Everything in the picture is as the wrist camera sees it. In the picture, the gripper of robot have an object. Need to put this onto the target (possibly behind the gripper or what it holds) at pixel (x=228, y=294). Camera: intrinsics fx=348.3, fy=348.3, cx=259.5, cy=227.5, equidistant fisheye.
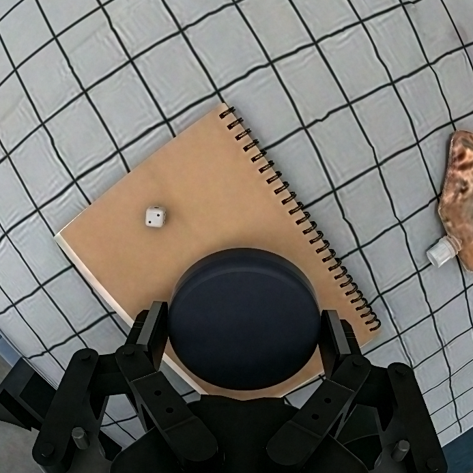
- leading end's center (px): (244, 318)
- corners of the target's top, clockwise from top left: (52, 238), (227, 95), (386, 332), (233, 423)
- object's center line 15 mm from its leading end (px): (243, 333)
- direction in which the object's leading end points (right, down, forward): [-0.03, -0.27, 0.96]
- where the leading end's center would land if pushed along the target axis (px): (239, 278)

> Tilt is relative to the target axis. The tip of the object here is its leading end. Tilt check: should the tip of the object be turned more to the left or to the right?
left

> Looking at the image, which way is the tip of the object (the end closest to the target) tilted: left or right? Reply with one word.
right

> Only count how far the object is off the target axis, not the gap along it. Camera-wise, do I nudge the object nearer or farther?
farther
